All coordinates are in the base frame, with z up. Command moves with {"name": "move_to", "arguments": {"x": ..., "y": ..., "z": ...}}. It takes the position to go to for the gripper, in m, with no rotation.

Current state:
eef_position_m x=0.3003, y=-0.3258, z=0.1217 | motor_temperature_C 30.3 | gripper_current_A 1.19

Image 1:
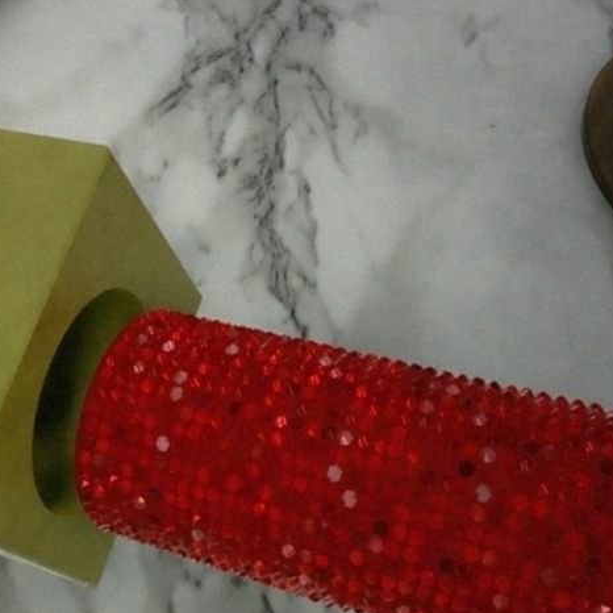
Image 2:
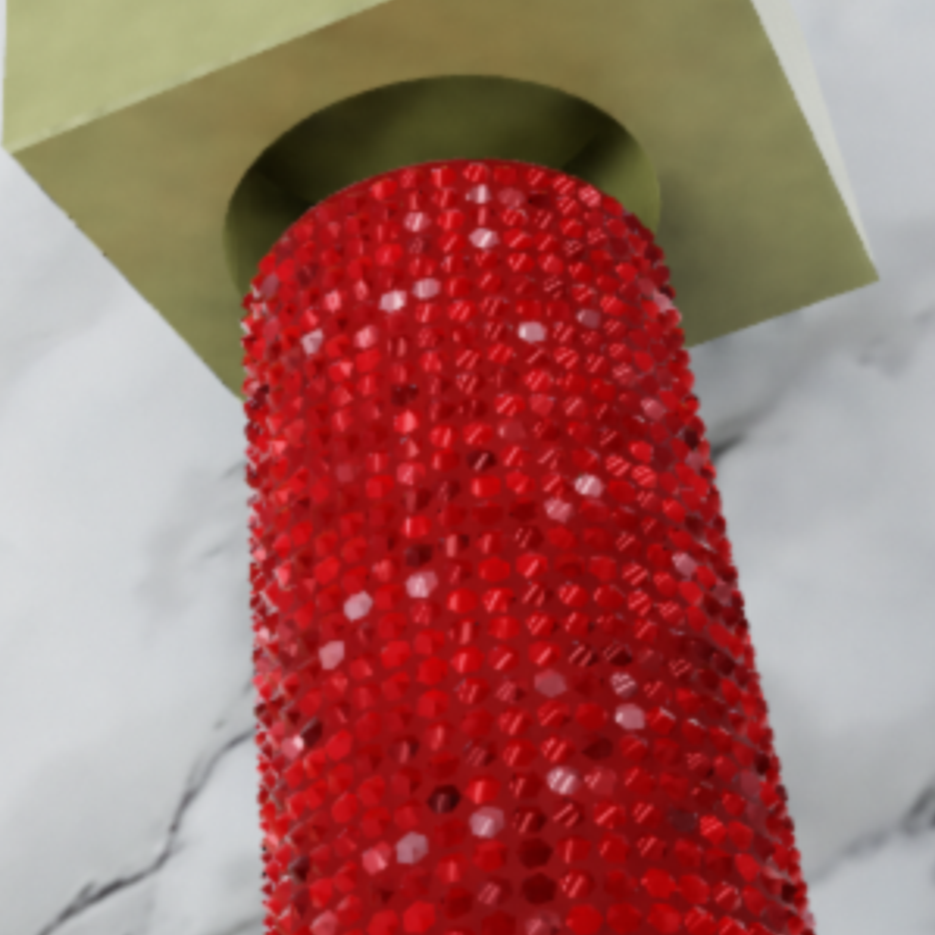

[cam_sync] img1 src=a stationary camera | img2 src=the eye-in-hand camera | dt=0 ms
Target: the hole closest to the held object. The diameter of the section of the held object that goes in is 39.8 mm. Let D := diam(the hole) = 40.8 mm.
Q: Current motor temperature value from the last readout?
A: 30.3 C
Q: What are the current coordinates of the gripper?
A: x=0.3003, y=-0.3258, z=0.1217
